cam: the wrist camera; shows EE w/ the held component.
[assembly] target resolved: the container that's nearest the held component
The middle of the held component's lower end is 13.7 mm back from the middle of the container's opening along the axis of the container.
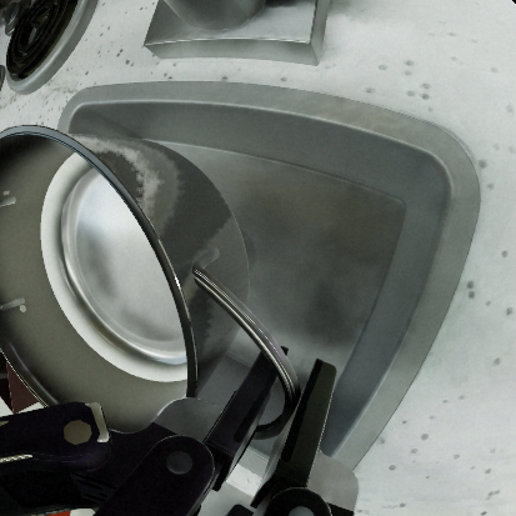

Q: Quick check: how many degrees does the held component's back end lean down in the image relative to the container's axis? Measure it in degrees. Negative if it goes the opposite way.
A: 14

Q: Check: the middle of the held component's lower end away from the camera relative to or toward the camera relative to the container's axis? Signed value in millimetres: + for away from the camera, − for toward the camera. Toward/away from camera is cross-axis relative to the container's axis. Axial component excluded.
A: 11.4
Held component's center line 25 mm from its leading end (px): (103, 279)
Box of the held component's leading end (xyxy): [70, 154, 239, 352]
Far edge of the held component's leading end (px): (74, 267)
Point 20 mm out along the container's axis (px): (148, 257)
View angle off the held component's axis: 43°
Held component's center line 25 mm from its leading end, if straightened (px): (101, 265)
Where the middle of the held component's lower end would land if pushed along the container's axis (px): (155, 260)
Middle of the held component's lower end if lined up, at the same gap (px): (157, 257)
